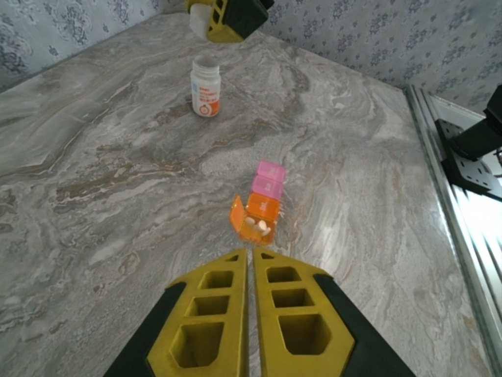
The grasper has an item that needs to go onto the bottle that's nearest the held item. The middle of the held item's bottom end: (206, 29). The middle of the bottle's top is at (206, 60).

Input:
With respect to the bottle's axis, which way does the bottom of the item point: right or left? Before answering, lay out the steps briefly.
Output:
Bottom at (206, 29)
10 mm back along its center line: (208, 20)
If it were straight, that would be at (207, 19)
The difference has a component of 1.4 px right
At about 0.89 px/mm, that's 1.4 / 0.89 = 1.6 mm
Its upper end leans asin(1.6 / 10) = 9° that way, so its bottom points left
Final answer: Left
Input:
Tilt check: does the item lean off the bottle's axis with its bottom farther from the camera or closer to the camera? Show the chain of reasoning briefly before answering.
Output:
If it were straight, the item would be seen about 70° from end-on
It's seen about 63° from end-on
Its upper end leans 70 - 63 = 7° closer to the camera, so its bottom points farther from the camera
Final answer: Farther
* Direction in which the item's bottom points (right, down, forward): [-0.38, 0.38, 0.84]
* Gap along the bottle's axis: 35.0 mm
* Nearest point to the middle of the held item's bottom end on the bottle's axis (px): (206, 30)
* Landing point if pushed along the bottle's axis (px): (206, 60)
